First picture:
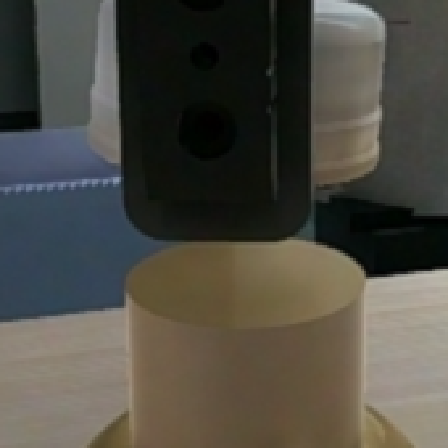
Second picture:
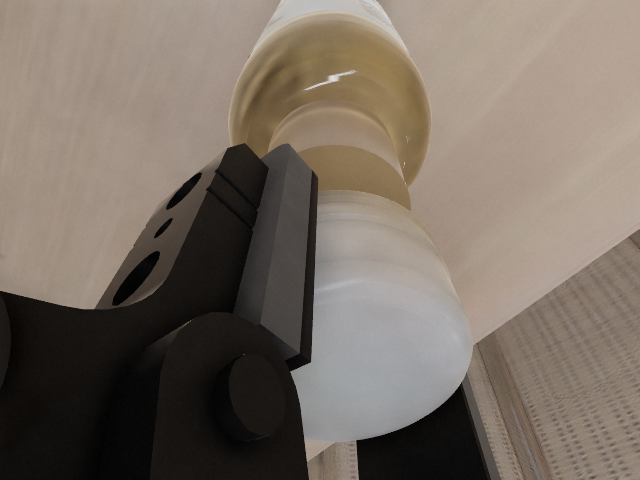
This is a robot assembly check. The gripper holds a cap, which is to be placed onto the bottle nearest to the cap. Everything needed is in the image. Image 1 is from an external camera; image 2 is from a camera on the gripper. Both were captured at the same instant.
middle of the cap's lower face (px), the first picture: (233, 146)
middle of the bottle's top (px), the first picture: (246, 276)
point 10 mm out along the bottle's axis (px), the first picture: (245, 211)
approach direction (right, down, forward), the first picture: [0.01, 0.98, 0.19]
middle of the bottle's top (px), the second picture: (332, 216)
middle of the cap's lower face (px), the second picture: (333, 284)
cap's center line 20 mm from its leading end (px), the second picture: (344, 373)
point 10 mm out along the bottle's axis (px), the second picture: (334, 244)
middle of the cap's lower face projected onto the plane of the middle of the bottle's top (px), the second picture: (331, 222)
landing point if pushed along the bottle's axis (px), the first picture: (235, 279)
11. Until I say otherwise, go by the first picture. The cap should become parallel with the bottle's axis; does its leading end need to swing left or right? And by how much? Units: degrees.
right, 5°
